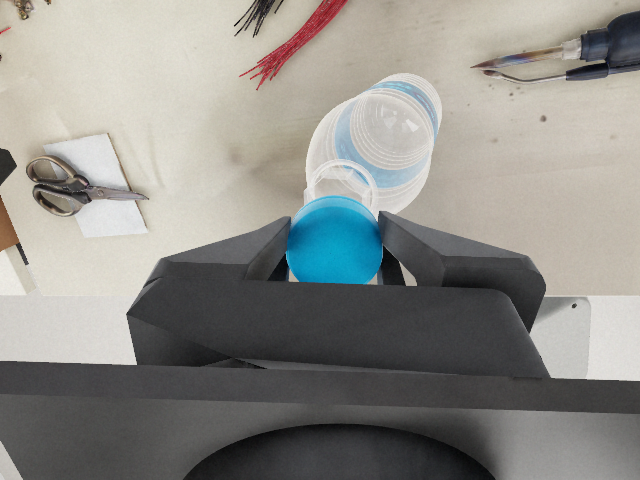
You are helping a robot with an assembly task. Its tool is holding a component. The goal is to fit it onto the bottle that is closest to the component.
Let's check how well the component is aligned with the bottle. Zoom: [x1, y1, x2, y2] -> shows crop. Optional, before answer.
[250, 130, 430, 310]
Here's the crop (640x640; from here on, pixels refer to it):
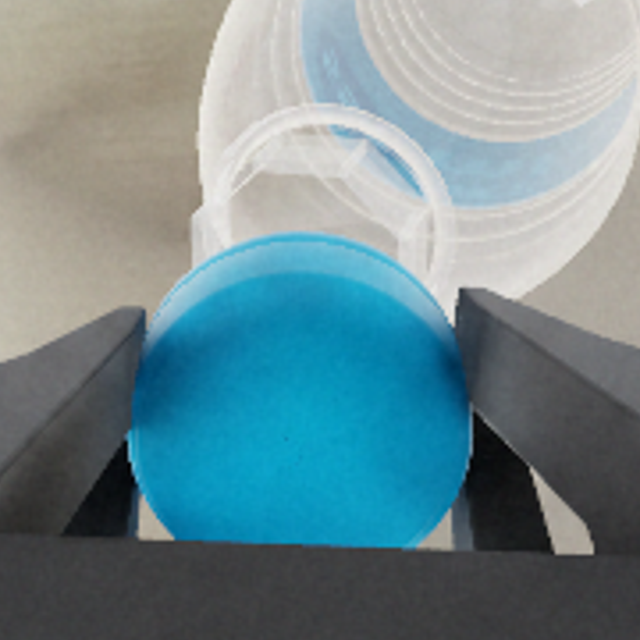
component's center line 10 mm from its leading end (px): [299, 425]
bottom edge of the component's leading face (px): [297, 532]
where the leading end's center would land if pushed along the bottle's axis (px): [350, 305]

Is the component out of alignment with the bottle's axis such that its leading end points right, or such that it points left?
left

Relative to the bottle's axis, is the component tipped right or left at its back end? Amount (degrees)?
right, 14.7 deg

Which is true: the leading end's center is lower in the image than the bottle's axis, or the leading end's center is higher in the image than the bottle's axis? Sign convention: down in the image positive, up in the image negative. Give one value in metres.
0.0036

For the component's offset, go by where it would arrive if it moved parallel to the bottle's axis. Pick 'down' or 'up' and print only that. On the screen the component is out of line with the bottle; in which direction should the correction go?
up

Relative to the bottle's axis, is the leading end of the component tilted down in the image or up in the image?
down

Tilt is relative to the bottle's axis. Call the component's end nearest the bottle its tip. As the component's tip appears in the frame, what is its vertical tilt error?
Tip tilted down
